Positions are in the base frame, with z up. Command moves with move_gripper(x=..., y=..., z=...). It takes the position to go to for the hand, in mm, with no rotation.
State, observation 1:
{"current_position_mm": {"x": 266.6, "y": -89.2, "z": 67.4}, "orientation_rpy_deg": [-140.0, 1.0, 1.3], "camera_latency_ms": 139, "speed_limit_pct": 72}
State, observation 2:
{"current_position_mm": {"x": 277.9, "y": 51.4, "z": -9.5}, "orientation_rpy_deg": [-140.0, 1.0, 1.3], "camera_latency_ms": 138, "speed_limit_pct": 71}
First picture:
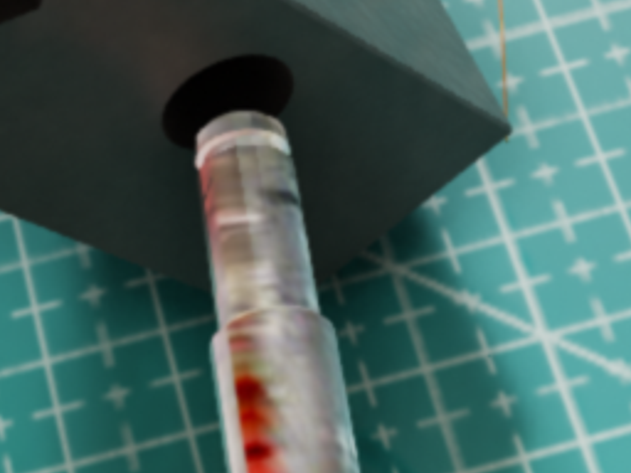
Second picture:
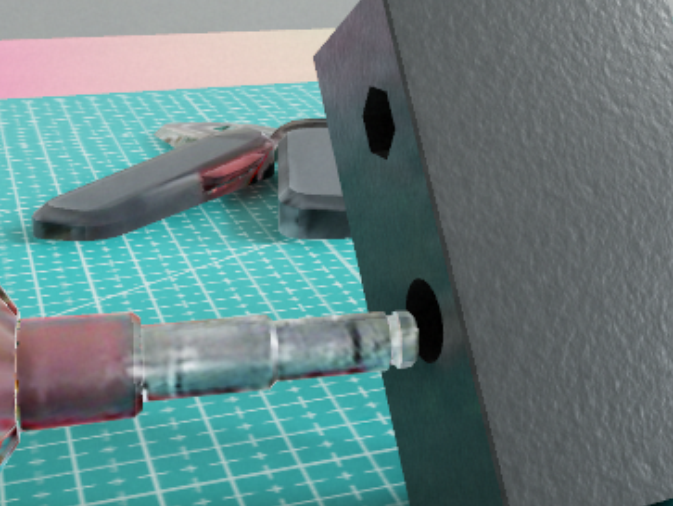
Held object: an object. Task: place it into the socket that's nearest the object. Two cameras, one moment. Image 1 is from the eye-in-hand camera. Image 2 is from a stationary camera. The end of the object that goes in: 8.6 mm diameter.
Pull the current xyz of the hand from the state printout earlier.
{"x": 277.9, "y": 51.4, "z": -9.5}

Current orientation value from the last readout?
[-140.0, 1.0, 1.3]
